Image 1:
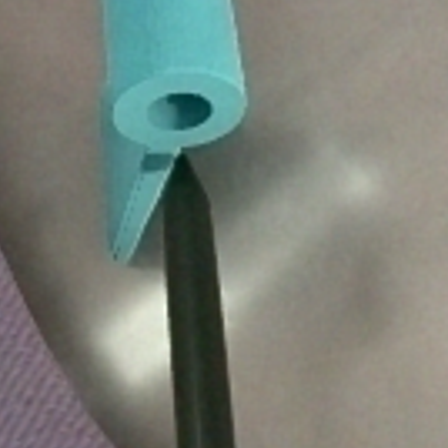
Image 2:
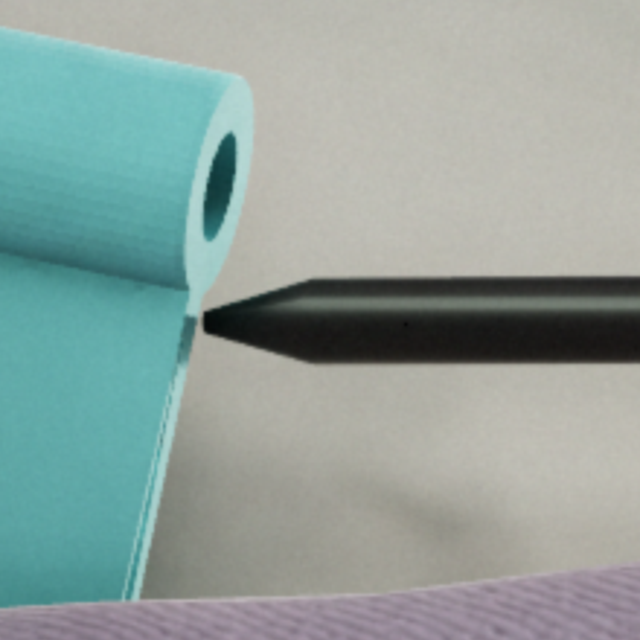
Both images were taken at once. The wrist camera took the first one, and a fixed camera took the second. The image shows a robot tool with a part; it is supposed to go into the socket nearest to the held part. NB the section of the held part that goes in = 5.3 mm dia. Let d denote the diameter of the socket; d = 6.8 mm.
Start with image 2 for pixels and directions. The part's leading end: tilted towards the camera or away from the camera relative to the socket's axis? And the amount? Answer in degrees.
Away, 4°
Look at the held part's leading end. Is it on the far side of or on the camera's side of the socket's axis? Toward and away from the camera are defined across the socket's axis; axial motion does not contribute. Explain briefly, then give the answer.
Image 2: leading end at (205, 322), socket at (219, 186)
Image 1: leading end at (181, 158), socket at (179, 112)
Let g be the gap along the axis, d the offset away from image 2's camera, and s the offset downward in image 2
s ≈ 8.2 mm
In image 2 it looks 0.8 mm out along the axis: 0.97 g + 0.24 d = 0.8
In image 1 it looks -0.3 mm across the axis (right is positive): 0.95 d - 0.3 s = -0.3
Solving: g = 0.3 mm, d = 2.3 mm
Final answer: Far side
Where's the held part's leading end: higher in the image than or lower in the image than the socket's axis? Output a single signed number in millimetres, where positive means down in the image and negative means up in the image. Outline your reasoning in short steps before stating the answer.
Leading end at (205, 322), socket at (219, 186)
Gap along the axis ≈ 0.3 mm
Pushed straight in, it lands at (200, 321)
Its miss has a component of 135.2 px down in the image
Scale that way ≈ 16.43 px/mm
Offset = 135.2 / 16.43 = 8.2 mm
Final answer: 8.2
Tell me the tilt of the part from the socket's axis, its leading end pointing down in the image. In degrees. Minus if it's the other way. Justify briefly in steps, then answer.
Leading end at (205, 322)
20 mm back along its center line: (521, 320)
If it were straight, that would be at (520, 388)
The difference has a component of 67.3 px up in the image
At about 16.6 px/mm, that's 67.3 / 16.6 = 4.1 mm
Its tail end leans asin(4.1 / 20) = 12° that way, so its leading end points down in the image
Final answer: 12
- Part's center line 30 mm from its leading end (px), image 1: (202, 397)
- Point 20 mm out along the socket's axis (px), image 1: (197, 291)
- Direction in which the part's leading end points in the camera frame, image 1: [-0.02, -0.78, 0.63]
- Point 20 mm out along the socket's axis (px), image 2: (536, 252)
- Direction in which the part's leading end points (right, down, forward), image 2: [-0.96, 0.02, 0.27]
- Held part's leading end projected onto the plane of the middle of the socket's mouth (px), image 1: (181, 156)
